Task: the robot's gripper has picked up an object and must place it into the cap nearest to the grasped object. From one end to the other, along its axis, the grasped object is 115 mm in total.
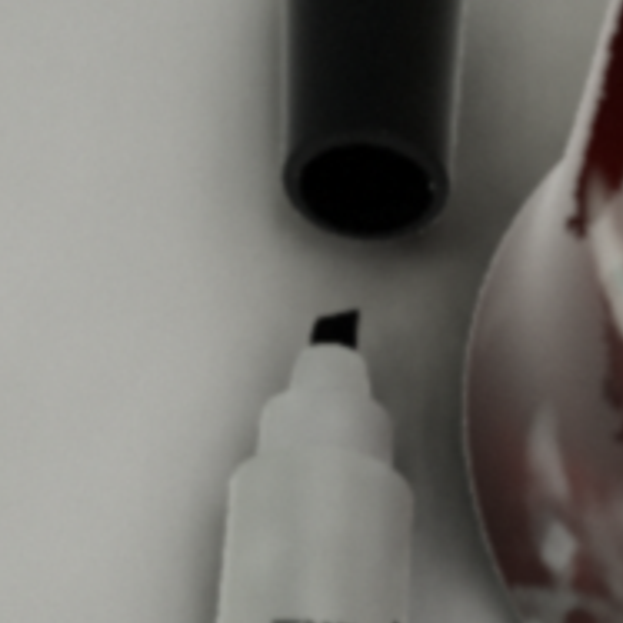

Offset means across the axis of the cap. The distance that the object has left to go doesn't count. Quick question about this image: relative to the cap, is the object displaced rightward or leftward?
It's displaced leftward.

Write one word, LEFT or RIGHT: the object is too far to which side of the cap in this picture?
LEFT

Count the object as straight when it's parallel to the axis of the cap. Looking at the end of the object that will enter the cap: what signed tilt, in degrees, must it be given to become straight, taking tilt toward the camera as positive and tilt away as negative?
3°
